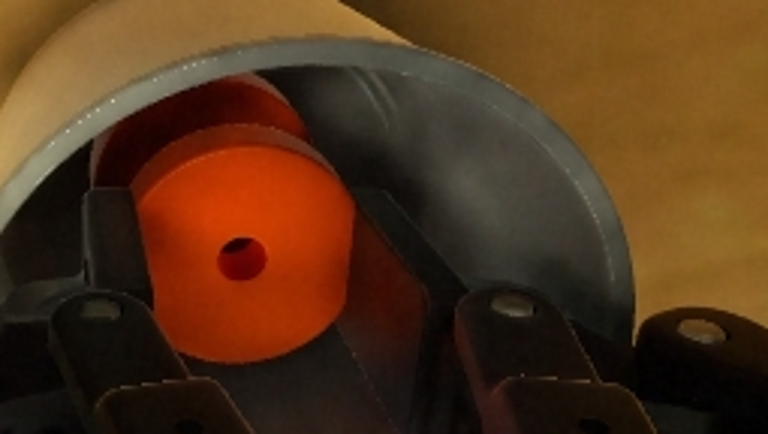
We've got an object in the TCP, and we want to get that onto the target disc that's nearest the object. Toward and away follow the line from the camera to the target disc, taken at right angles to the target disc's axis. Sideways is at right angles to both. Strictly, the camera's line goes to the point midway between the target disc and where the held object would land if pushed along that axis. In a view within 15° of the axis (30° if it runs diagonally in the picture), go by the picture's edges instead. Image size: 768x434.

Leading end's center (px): x=231, y=231
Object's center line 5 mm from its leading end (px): x=236, y=244
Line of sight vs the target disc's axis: 27°
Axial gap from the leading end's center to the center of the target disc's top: 5.5 mm
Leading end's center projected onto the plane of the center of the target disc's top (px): x=224, y=215

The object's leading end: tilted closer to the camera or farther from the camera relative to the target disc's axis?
Farther

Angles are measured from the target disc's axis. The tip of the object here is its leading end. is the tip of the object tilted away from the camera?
yes

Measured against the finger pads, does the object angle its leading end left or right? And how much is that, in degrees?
1° right

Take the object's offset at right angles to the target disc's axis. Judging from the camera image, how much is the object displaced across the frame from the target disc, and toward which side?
0.9 mm toward the right

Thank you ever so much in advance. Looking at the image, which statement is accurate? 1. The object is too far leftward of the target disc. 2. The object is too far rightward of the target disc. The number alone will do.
2

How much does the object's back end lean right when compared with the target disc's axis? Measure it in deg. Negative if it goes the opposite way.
-1

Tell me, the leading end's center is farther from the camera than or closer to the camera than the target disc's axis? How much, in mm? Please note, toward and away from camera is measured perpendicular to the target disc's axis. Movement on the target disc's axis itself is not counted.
5.7 mm farther
